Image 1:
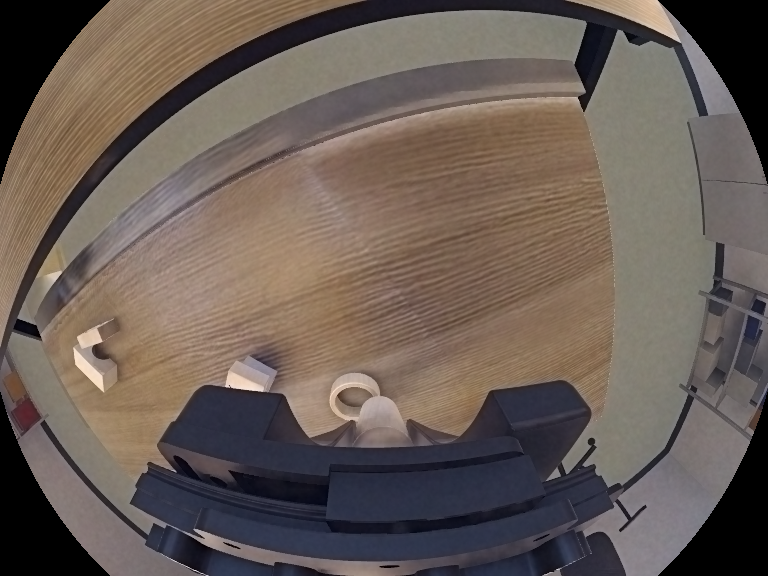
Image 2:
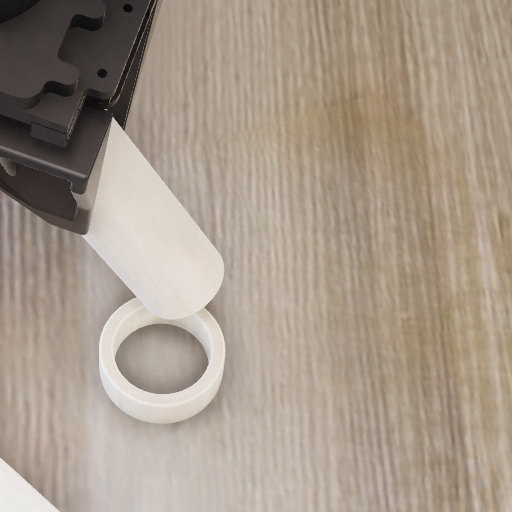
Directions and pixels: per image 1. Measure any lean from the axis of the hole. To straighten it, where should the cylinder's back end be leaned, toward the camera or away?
It should be leaned away from the camera.
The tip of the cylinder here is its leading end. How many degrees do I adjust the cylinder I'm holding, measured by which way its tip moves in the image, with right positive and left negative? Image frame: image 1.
-2°
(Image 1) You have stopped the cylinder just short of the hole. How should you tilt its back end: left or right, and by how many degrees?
Right, 2°
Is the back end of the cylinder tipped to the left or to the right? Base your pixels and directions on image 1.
left
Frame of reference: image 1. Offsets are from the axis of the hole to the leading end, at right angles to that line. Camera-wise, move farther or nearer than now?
Nearer
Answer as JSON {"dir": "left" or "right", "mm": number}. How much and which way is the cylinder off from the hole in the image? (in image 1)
{"dir": "right", "mm": 19.2}
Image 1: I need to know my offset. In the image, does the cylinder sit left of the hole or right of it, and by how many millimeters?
Right of it, 19.2 mm
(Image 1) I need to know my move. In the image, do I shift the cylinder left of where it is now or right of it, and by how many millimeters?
Left of it, 19.2 mm
